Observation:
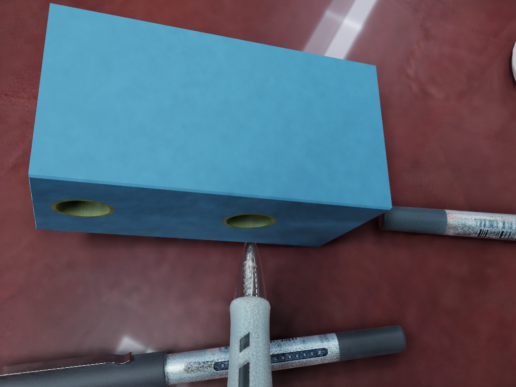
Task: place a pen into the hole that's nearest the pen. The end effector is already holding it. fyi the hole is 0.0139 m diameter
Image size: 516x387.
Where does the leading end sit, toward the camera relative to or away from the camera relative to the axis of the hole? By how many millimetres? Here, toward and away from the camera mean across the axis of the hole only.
toward, 5.3 mm
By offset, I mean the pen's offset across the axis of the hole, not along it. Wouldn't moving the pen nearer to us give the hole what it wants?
No
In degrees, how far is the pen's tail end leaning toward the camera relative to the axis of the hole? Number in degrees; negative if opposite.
10
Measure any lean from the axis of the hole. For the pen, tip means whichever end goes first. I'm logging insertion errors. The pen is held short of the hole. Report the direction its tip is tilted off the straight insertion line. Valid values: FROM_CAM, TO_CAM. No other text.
FROM_CAM
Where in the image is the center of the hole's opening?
(249, 221)
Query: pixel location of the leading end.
(250, 242)
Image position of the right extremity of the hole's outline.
(272, 220)
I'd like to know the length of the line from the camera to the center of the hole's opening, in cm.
15.6 cm
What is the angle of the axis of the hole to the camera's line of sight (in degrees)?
74°
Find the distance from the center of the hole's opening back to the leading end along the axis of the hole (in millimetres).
7.7 mm
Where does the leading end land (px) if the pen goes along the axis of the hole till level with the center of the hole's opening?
(249, 216)
